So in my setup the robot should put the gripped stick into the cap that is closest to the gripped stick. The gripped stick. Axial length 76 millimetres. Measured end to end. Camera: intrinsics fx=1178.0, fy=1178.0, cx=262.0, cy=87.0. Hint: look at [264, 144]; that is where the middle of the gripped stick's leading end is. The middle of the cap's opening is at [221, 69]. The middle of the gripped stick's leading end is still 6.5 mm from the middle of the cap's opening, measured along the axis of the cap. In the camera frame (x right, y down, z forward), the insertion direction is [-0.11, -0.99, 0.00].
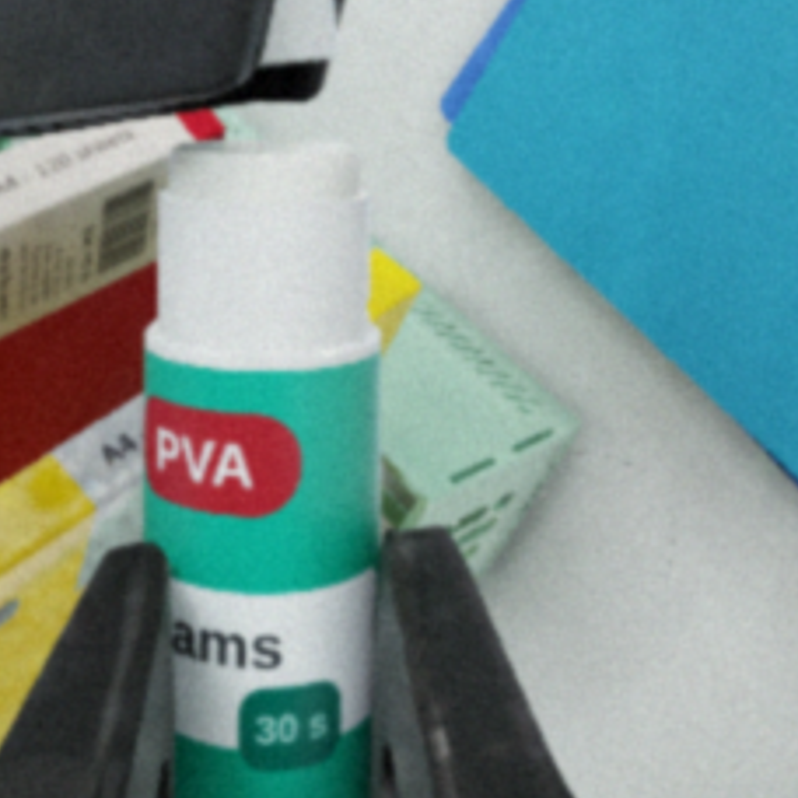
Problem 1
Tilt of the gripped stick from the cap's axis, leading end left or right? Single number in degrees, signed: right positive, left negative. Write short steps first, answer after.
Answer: Leading end at [264, 144]
50 mm back along its center line: [260, 749]
If it were straight, that would be at [328, 749]
The difference has a component of 68.4 px left
At about 12.15 px/mm, that's 68.4 / 12.15 = 5.6 mm
Its back end leans asin(5.6 / 50) = 6° that way, so its leading end points right
=> 6

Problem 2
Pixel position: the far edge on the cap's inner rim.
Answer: [223, 71]

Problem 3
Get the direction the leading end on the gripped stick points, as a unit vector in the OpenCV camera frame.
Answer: [0.01, -1.00, -0.01]

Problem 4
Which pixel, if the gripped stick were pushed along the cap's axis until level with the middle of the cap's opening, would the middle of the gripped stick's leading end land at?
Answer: [256, 65]

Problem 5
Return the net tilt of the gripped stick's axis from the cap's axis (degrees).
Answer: 6 degrees
